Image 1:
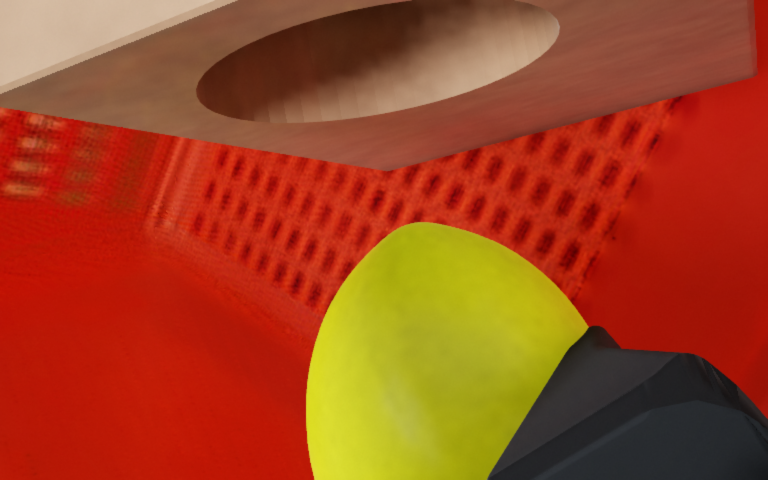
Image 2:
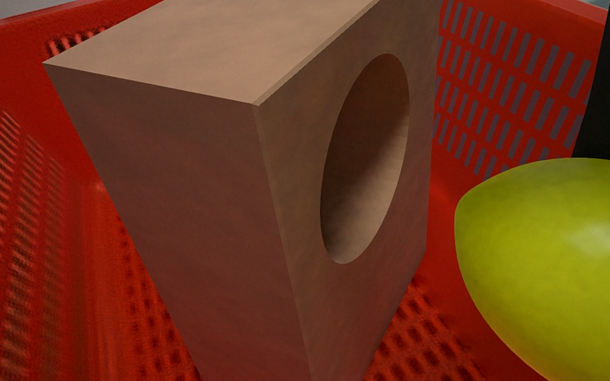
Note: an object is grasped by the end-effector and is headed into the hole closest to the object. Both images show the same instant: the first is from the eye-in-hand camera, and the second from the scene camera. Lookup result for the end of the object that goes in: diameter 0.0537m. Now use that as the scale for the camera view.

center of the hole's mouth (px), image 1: [378, 72]
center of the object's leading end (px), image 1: [409, 224]
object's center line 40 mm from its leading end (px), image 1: [467, 440]
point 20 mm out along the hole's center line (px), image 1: [400, 193]
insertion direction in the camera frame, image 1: [-0.18, -0.98, 0.08]
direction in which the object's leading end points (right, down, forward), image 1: [-0.26, -0.94, -0.21]
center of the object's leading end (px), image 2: [458, 201]
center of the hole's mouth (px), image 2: [371, 162]
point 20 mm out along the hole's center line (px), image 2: [443, 179]
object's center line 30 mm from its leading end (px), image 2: [575, 263]
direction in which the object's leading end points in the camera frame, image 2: [-0.83, -0.48, 0.27]
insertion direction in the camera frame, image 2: [-0.86, -0.24, 0.45]
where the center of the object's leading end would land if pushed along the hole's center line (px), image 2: [369, 179]
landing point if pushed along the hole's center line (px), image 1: [383, 79]
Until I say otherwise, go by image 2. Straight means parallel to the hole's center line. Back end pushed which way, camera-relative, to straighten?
Toward the camera.
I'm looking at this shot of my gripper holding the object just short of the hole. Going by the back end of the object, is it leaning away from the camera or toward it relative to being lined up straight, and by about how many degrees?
Away from the camera, 10°
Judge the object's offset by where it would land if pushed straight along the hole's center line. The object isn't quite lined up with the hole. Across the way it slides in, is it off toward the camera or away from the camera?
away
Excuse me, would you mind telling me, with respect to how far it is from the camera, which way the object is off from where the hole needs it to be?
Too far from the camera
